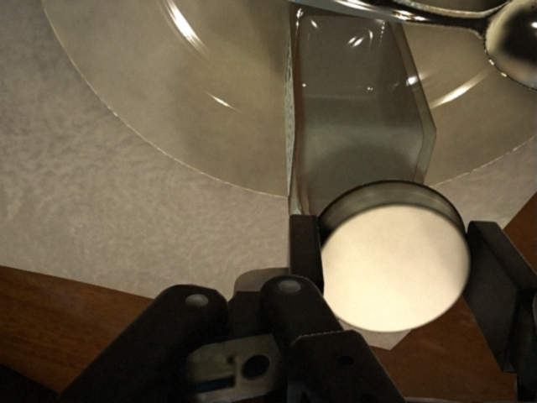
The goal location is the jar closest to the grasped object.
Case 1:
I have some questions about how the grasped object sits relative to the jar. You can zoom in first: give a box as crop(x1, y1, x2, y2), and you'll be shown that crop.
crop(220, 20, 490, 290)
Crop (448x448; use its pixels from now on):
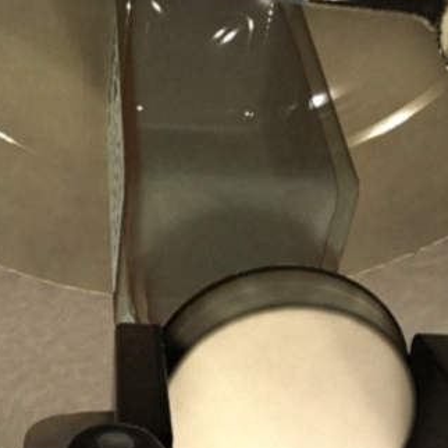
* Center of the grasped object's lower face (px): (274,380)
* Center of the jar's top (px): (244,352)
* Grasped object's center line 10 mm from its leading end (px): (284,414)
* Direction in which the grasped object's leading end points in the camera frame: [0.01, -0.47, 0.88]
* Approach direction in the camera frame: [0.00, -0.68, 0.73]
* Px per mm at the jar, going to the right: 5.8
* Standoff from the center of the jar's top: 7.5 mm
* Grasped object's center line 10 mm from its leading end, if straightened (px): (283,426)
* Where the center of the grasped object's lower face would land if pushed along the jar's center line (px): (269,348)

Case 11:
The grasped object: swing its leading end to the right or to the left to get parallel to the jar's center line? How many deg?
Right, 3 degrees

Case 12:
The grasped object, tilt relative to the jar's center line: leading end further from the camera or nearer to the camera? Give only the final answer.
Further

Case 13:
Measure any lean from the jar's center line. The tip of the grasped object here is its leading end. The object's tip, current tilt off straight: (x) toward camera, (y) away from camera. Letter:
y
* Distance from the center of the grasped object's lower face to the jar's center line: 4.3 mm
